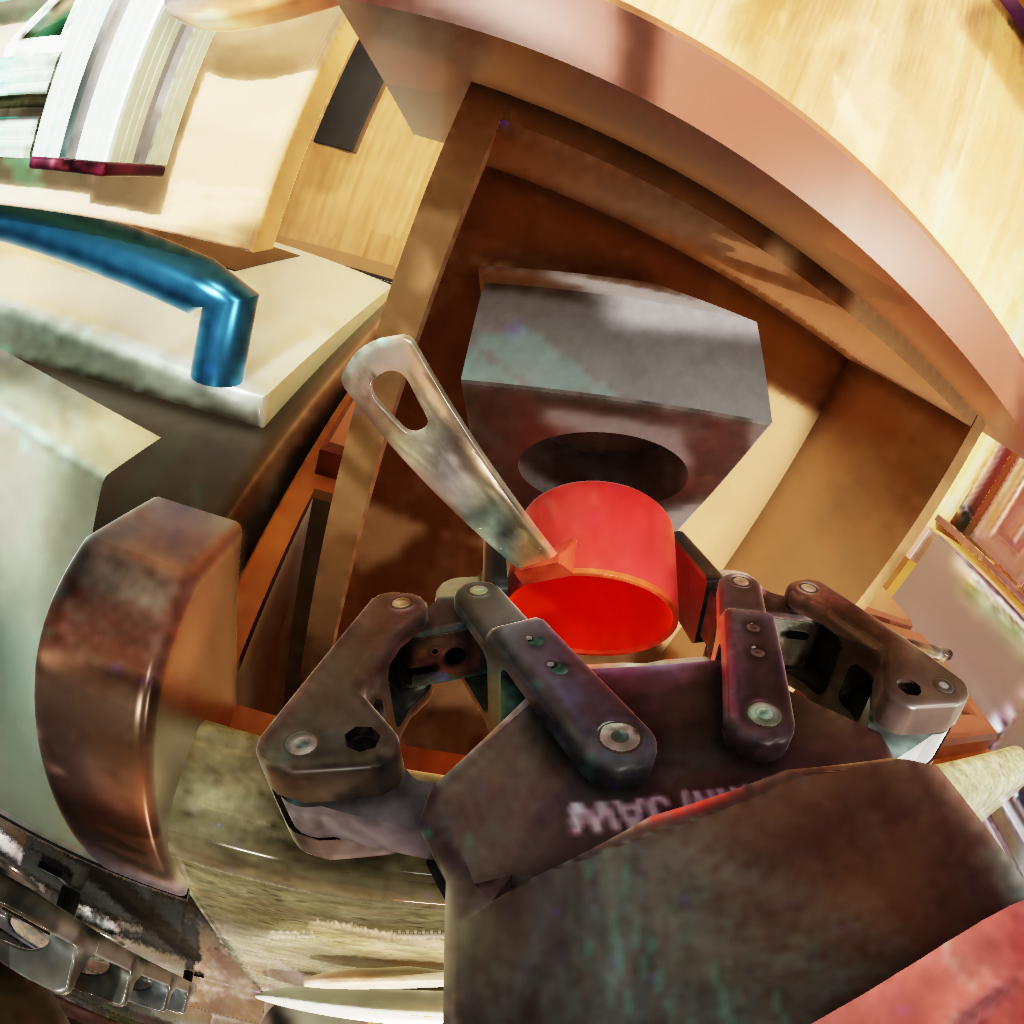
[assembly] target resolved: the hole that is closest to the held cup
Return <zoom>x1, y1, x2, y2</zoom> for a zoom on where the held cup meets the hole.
<zoom>460, 350, 810, 700</zoom>
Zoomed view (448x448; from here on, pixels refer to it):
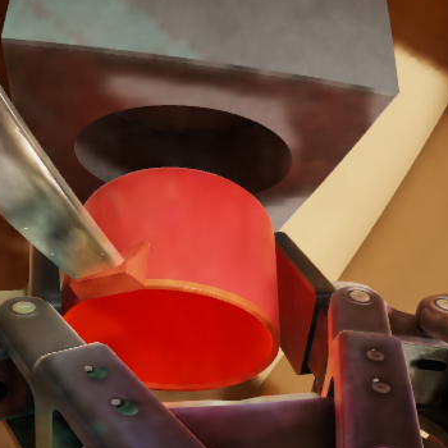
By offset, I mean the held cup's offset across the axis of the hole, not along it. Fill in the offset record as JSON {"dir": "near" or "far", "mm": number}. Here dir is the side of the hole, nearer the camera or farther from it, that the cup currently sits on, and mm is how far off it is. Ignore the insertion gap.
{"dir": "far", "mm": 16.7}
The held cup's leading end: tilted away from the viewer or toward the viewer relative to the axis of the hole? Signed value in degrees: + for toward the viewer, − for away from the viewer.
-18
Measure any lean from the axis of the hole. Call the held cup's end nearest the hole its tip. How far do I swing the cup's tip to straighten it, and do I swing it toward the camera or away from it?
18°, toward the camera
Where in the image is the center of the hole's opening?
x=182, y=160
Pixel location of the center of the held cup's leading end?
x=176, y=226
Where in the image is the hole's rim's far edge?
x=179, y=200
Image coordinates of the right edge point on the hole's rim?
x=290, y=168
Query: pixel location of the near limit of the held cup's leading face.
x=180, y=163
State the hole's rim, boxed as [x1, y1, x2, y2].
[74, 105, 292, 201]
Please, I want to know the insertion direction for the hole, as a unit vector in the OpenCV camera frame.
[0.13, -0.93, 0.34]
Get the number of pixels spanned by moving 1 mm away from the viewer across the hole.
1.7
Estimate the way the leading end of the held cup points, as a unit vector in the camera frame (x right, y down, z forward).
[0.17, -0.77, 0.61]
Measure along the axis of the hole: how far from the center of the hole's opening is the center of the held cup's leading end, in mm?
11.3 mm
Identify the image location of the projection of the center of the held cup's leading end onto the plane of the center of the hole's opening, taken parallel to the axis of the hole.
x=179, y=186
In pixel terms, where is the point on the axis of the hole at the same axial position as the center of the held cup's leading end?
x=179, y=203
